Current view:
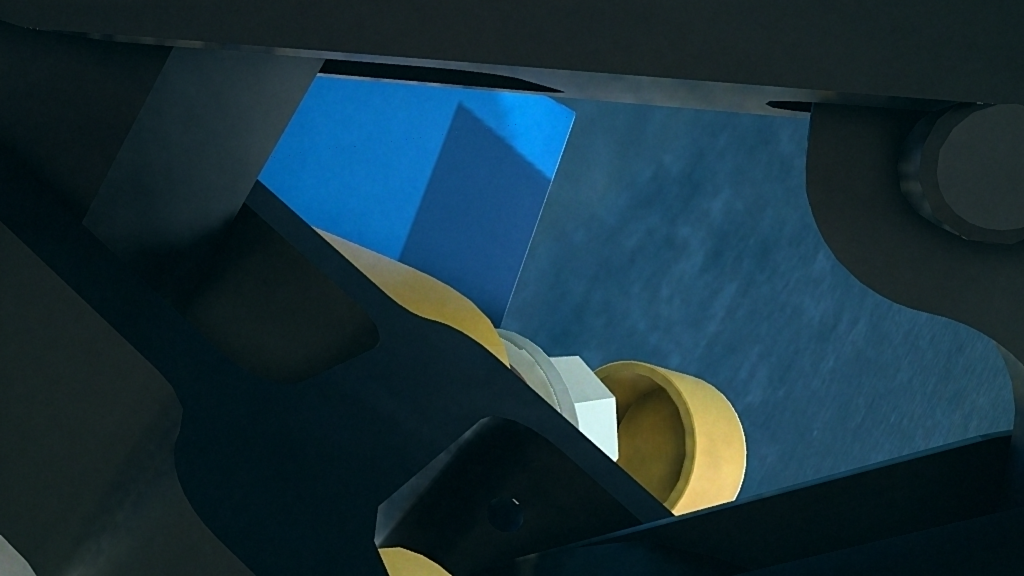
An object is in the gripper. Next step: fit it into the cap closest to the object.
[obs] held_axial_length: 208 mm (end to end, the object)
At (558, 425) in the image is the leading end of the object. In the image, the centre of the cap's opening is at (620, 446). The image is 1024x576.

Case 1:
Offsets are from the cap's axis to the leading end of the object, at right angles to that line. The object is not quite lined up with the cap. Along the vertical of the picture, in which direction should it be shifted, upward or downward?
Downward

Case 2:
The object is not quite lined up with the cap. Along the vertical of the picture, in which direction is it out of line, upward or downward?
Upward
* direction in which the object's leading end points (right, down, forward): [0.63, 0.01, 0.77]

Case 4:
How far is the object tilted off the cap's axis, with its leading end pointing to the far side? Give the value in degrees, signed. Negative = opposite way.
3

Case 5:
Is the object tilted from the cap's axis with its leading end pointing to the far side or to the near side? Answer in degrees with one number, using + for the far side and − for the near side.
3

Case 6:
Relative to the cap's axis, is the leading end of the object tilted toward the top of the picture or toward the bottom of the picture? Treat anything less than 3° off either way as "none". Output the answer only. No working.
up

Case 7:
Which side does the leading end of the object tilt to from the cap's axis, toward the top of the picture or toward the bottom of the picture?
up
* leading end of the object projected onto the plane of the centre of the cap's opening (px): (604, 434)

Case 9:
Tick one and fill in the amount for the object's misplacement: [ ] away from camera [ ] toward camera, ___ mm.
Away from camera, 3.7 mm

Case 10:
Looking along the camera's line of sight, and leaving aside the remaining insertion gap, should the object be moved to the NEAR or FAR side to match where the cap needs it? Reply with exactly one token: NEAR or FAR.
NEAR
